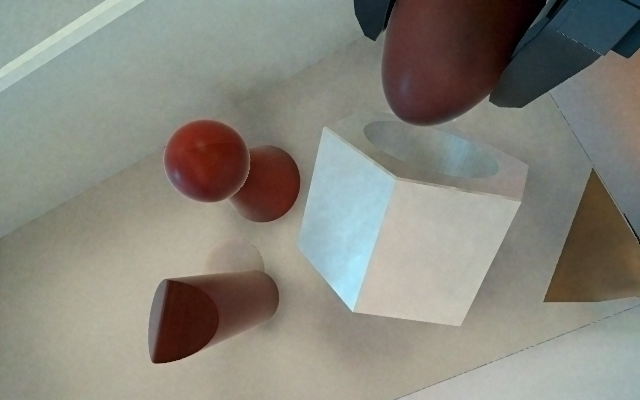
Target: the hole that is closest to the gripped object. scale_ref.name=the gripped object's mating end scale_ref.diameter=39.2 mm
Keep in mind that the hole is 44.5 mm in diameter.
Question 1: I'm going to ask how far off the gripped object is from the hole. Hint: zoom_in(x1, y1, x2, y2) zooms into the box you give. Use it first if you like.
zoom_in(200, 0, 510, 310)
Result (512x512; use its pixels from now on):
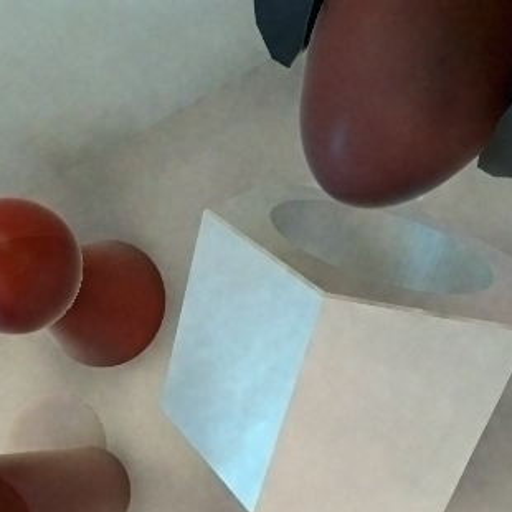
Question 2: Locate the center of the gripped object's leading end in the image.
(338, 202)
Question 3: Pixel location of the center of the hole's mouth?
(379, 241)
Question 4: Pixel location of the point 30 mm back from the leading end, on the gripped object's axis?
(423, 49)
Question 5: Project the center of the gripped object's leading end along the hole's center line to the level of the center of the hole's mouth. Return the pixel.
(328, 236)
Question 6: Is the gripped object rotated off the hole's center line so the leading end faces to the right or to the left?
left
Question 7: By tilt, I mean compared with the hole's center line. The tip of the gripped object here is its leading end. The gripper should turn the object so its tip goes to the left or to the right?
So the tip goes to the right.
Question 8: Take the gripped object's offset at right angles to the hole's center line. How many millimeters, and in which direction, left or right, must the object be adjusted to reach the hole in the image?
10 mm, right
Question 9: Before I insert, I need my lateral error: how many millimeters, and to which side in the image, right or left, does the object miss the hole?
10 mm, left
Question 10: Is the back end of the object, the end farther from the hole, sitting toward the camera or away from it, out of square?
Away from it
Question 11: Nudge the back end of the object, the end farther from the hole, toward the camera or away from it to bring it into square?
Toward the camera
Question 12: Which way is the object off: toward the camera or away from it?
Toward the camera, 6 mm.
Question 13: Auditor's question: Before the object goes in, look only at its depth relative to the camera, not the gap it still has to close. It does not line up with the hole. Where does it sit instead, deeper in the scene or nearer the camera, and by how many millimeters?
Nearer the camera, 6 mm
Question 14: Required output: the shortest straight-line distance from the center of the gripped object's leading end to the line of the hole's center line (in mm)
12 mm
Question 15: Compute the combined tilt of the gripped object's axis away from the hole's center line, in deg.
19 deg
